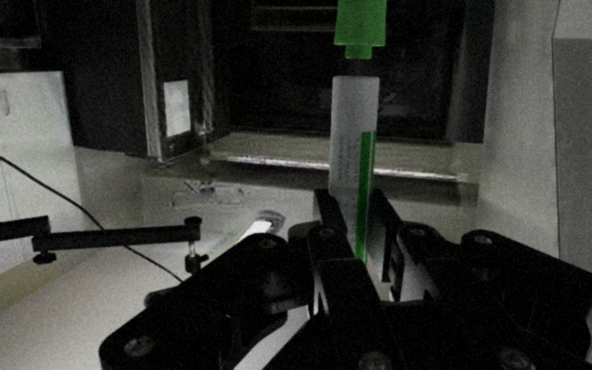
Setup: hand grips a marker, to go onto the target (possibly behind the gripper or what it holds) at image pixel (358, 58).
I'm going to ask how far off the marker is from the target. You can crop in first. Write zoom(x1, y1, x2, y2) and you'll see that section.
zoom(300, 30, 420, 150)
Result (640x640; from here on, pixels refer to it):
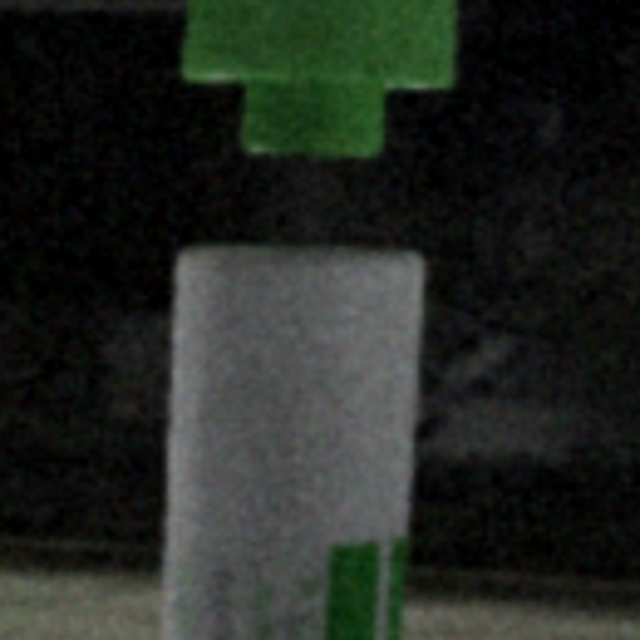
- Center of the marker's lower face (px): [300, 250]
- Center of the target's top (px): [310, 154]
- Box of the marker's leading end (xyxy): [177, 246, 424, 255]
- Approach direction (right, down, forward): [0.03, -0.95, -0.30]
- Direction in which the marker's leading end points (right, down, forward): [0.01, -0.96, -0.29]
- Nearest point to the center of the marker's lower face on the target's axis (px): [304, 247]
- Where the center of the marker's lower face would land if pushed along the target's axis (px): [307, 154]
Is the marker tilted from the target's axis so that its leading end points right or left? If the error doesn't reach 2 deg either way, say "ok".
ok
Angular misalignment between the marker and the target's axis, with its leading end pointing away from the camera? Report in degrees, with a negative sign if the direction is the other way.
1
